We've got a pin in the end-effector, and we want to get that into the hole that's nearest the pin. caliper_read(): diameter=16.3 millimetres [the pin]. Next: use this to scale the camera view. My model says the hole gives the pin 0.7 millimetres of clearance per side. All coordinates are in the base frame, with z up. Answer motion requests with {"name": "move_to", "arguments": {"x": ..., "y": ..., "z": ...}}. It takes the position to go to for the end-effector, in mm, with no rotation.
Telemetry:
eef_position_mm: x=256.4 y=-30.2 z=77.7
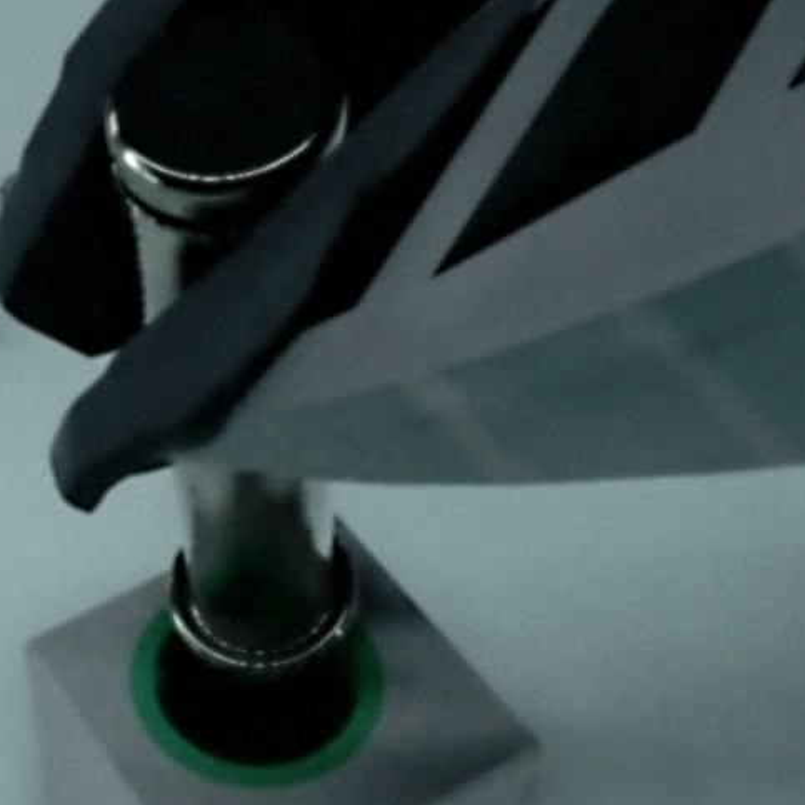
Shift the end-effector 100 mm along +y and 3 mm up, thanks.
{"name": "move_to", "arguments": {"x": 256.4, "y": 69.8, "z": 80.7}}
